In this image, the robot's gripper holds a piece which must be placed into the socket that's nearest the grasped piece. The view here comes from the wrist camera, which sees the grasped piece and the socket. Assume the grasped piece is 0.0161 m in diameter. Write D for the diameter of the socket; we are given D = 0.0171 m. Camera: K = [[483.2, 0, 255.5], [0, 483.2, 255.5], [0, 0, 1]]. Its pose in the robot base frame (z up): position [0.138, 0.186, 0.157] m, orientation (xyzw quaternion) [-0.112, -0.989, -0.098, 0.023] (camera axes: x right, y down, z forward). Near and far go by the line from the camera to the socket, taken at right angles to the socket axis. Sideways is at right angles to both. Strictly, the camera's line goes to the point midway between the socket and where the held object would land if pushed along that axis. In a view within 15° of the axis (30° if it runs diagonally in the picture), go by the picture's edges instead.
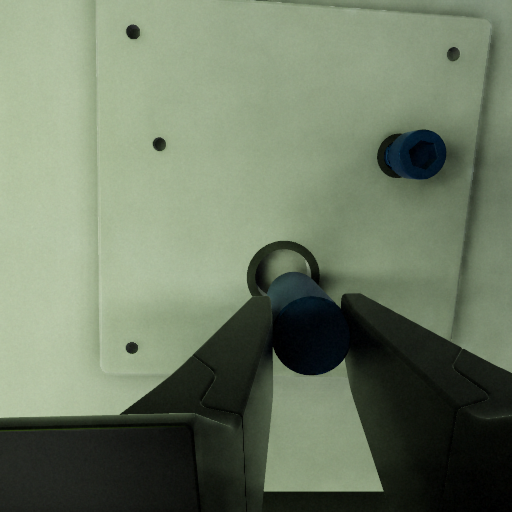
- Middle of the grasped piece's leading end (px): [293, 298]
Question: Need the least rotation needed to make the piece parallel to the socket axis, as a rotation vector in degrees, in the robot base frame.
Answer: [-8, -2, 0]
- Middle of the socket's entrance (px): [283, 277]
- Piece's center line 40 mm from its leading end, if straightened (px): [319, 348]
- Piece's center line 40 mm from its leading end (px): [307, 326]
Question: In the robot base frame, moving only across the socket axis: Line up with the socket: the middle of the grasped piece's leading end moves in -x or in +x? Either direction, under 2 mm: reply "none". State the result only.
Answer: none
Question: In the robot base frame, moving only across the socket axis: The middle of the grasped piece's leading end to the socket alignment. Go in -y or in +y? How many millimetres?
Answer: -y, 6 mm
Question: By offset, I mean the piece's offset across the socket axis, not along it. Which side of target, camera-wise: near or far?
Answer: Far.
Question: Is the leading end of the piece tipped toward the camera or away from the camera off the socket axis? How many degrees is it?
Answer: Away, 8°
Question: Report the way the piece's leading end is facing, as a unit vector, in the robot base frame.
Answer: [-0.04, 0.13, -0.99]
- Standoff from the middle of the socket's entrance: 3 mm
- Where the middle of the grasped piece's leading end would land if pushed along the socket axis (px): [292, 295]
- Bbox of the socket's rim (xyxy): [255, 249, 311, 304]
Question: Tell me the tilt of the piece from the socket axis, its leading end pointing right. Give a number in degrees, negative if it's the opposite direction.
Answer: 0
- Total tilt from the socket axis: 8°
